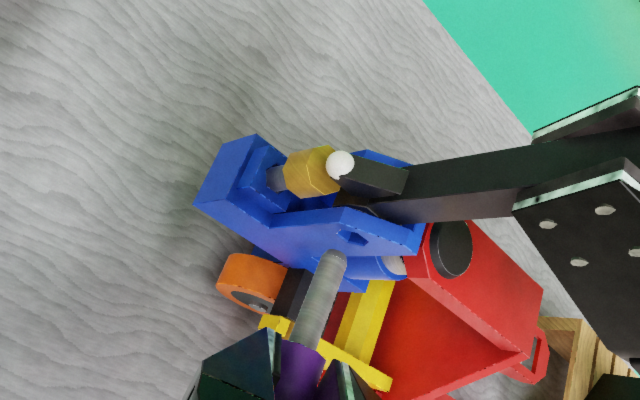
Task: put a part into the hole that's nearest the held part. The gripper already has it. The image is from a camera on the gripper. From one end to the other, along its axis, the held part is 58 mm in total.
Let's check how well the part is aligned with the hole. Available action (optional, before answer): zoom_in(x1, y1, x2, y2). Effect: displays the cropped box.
zoom_in(240, 210, 400, 370)
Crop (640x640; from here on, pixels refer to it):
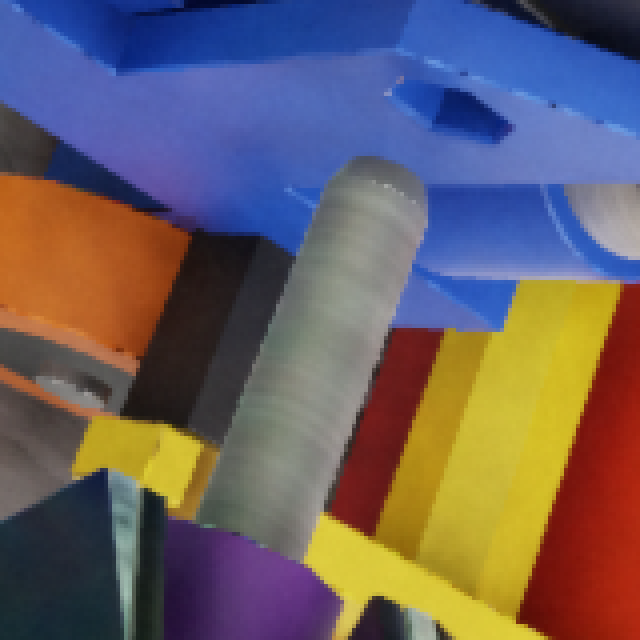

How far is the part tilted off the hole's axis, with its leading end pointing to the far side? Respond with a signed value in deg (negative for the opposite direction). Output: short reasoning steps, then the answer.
If it were straight, the part would be seen about 72° from end-on
It's seen about 67° from end-on
Its rear end leans 72 - 67 = 5° to the near side, so its leading end points to the far side
Answer: +5
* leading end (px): (387, 175)
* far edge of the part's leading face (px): (380, 193)
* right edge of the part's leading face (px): (432, 193)
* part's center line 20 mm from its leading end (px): (292, 423)
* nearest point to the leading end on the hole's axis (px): (419, 189)
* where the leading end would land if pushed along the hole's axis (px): (417, 97)
